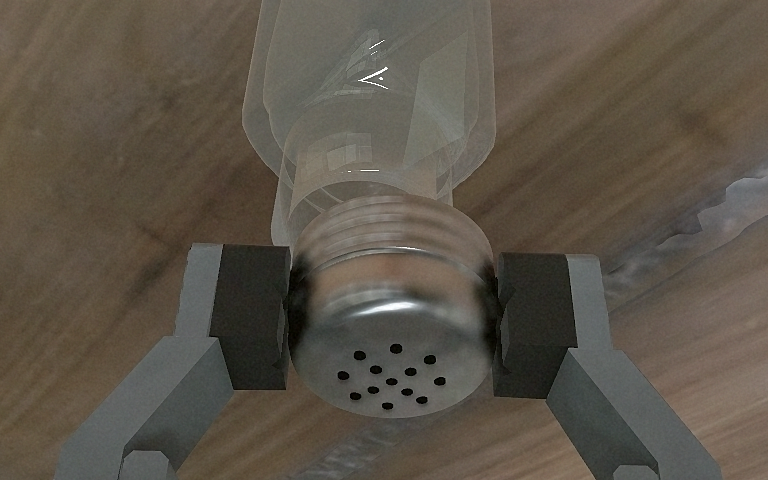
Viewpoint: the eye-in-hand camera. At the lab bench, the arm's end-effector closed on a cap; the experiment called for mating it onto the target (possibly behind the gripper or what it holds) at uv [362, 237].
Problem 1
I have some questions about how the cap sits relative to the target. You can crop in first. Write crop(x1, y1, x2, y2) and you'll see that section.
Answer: crop(200, 20, 660, 480)
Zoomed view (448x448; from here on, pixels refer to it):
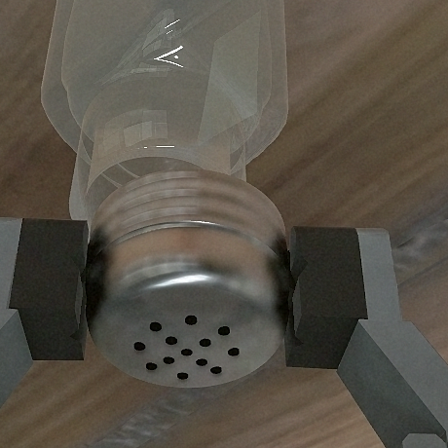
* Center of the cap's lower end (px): [187, 241]
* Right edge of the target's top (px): [247, 216]
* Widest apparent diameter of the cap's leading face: 195 px
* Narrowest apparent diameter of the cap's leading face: 133 px
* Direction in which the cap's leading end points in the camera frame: [0.01, -0.71, 0.70]
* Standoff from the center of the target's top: 4.6 mm
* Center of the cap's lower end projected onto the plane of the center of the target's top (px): [188, 221]
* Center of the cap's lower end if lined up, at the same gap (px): [157, 231]

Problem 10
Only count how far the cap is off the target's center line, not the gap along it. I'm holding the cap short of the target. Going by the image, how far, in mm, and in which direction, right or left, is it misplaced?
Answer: 5.2 mm, right

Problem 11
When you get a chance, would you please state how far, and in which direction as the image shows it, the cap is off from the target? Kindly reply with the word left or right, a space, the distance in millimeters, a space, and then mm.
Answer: right 5.2 mm

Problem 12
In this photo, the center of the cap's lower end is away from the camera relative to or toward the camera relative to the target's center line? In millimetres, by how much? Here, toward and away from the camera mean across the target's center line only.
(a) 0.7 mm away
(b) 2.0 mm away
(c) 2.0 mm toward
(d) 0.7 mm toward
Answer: b

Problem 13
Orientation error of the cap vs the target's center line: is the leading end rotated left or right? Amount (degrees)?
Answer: 1° left

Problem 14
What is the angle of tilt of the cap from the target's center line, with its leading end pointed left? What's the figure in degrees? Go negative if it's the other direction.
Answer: 1

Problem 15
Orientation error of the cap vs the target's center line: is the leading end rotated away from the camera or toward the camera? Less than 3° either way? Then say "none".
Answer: none
